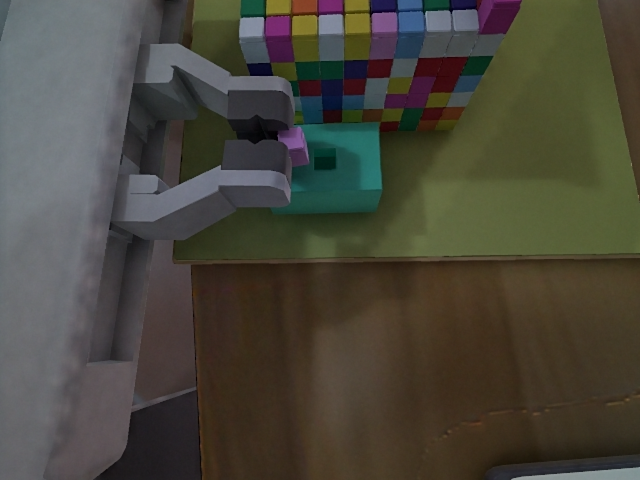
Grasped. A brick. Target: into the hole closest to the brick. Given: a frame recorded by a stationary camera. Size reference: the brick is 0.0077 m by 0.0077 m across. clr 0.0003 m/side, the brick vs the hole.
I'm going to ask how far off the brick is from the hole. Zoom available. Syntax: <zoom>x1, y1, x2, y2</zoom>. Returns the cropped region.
<zoom>220, 110, 330, 220</zoom>
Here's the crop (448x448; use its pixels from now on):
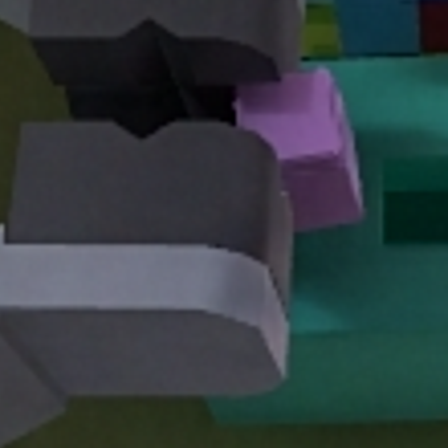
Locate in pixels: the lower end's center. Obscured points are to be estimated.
[312, 186]
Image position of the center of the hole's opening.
[425, 199]
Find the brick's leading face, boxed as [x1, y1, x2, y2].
[260, 135, 364, 237]
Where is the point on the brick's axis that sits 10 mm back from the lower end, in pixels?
[289, 126]
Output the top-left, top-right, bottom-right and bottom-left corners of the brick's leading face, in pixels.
[260, 152], [352, 135], [364, 221], [271, 237]
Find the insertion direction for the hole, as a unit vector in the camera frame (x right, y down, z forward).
[0.04, 0.24, 0.97]
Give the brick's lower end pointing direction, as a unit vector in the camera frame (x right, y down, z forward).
[0.12, 0.25, 0.96]
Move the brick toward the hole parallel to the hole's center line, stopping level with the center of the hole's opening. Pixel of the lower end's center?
[326, 250]
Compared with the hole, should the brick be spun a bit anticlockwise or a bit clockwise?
clockwise
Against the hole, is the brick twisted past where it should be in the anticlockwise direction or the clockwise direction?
anticlockwise
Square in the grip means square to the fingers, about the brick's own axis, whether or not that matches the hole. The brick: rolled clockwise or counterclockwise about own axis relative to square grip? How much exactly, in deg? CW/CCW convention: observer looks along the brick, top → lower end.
9.6 degrees counterclockwise
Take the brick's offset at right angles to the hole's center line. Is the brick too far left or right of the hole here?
left
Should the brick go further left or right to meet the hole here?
right
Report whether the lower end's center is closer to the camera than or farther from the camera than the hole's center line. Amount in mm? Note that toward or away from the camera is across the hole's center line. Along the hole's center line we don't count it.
3.6 mm closer
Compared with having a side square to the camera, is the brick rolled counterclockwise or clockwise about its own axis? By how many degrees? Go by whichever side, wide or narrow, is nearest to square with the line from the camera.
12.4 degrees clockwise
